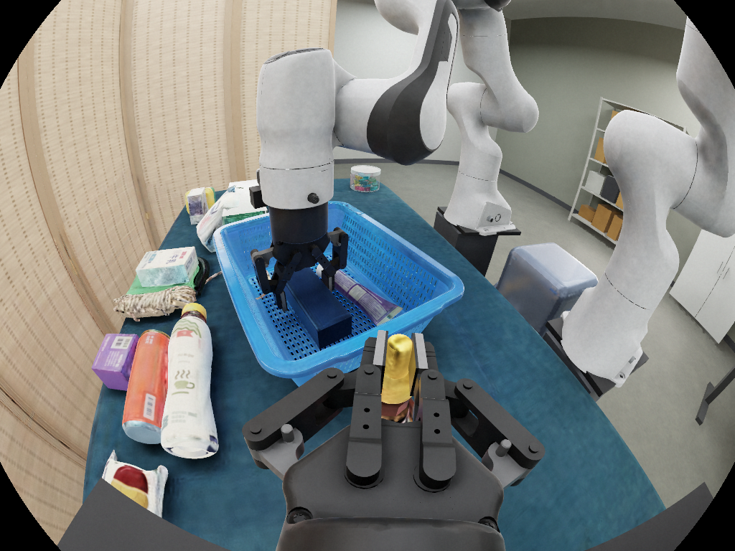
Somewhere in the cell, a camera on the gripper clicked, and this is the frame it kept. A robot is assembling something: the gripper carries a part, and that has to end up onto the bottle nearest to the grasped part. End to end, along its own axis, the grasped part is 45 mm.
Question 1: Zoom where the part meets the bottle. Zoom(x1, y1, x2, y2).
zoom(310, 320, 420, 430)
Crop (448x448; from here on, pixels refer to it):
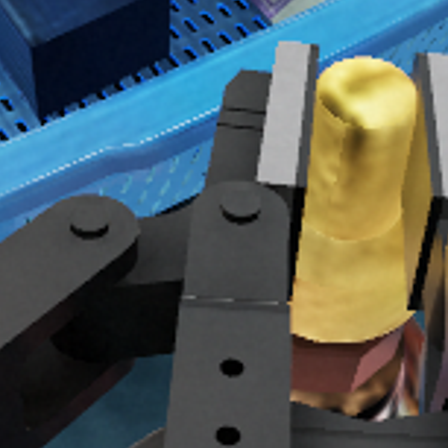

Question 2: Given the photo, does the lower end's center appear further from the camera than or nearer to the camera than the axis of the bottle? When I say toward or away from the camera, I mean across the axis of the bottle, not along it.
further

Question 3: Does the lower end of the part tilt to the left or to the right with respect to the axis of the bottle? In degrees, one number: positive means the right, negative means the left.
1

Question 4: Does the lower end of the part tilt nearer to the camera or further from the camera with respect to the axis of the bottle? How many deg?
nearer, 3°

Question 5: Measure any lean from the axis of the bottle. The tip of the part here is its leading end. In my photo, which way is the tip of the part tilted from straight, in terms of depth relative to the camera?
Toward the camera

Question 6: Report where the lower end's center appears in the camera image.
(333, 264)

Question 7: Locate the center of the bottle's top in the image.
(328, 289)

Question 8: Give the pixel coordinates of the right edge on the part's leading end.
(430, 283)

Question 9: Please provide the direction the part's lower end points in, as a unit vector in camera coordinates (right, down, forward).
[-0.06, 0.84, 0.54]

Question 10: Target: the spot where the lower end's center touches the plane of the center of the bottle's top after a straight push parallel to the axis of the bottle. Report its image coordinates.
(332, 270)

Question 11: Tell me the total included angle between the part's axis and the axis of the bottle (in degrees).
4°
